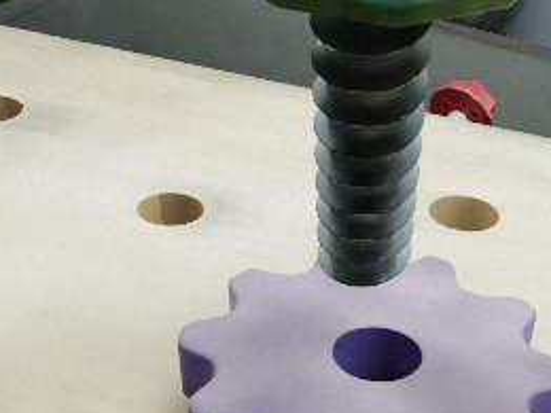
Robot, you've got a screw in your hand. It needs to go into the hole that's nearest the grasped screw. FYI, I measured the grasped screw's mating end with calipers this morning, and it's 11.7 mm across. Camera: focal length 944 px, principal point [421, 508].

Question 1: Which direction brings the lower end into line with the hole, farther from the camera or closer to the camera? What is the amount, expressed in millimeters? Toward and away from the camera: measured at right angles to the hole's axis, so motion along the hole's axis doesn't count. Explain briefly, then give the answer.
Lower end at [359, 260], hole at [377, 352]
Gap along the axis ≈ 12.3 mm
Pushed straight in, it lands at [355, 340]
Its miss has a component of 10.5 px farther from the camera
Scale that way ≈ 4.46 px/mm
Offset = 10.5 / 4.46 = 2.4 mm
Answer: 2.4 mm closer

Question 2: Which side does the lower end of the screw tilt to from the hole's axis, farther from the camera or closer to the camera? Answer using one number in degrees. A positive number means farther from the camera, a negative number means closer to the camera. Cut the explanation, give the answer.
17

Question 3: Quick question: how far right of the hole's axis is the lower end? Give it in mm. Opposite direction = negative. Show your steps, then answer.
Lower end at [359, 260], hole at [377, 352]
Gap along the axis ≈ 12.3 mm
Pushed straight in, it lands at [355, 340]
Its miss has a component of 23.2 px left
Scale that way ≈ 7.45 px/mm
Offset = 23.2 / 7.45 = 3.1 mm
Answer: -3.1

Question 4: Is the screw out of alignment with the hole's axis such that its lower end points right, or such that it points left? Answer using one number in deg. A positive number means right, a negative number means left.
1

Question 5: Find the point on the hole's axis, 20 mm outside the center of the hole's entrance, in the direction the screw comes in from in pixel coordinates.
[388, 216]

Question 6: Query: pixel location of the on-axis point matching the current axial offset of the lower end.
[383, 273]
